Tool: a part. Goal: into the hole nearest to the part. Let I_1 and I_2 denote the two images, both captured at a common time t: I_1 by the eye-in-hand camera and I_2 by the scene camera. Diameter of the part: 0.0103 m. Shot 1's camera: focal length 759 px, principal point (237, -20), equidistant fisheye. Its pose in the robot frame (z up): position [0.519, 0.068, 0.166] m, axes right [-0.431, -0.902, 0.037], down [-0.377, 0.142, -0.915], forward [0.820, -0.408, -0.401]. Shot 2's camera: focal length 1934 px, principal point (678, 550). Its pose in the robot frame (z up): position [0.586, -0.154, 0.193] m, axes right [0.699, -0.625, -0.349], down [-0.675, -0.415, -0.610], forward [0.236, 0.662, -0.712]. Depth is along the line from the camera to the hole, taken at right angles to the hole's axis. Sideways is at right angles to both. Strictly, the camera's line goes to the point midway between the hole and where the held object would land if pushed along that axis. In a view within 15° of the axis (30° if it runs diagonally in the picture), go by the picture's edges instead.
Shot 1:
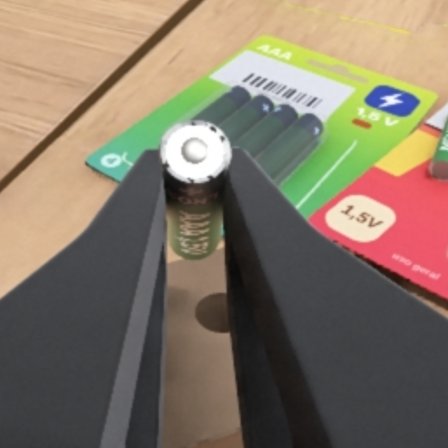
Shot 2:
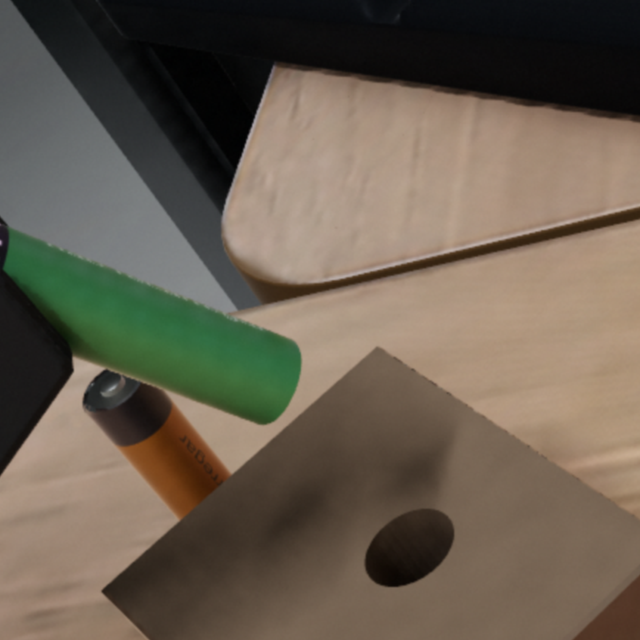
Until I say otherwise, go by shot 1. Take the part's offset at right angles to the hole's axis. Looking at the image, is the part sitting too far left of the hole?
Yes
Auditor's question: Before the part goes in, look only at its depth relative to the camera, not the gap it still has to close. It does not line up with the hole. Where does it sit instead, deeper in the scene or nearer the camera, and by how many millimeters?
Nearer the camera, 2.4 mm
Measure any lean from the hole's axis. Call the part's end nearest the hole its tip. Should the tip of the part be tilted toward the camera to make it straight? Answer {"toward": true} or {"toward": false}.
{"toward": true}
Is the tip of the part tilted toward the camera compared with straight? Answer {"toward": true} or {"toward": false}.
{"toward": false}
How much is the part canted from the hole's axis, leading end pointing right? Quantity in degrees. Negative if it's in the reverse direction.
-1
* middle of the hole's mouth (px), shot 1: (222, 312)
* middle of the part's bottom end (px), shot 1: (193, 235)
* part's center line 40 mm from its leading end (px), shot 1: (194, 160)
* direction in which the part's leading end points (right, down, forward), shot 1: [-0.05, 0.57, 0.82]
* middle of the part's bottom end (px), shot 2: (280, 383)
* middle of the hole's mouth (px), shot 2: (409, 547)
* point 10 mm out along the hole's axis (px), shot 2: (370, 494)
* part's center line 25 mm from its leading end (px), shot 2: (71, 304)
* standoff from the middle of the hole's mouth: 0.0253 m
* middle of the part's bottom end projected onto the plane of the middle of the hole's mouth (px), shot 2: (382, 522)
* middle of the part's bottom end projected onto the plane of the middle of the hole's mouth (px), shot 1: (193, 319)
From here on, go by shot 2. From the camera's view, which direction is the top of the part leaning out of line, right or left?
Left
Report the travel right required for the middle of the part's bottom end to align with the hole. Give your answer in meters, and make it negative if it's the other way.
0.0008
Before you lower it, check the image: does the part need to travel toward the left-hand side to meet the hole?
No
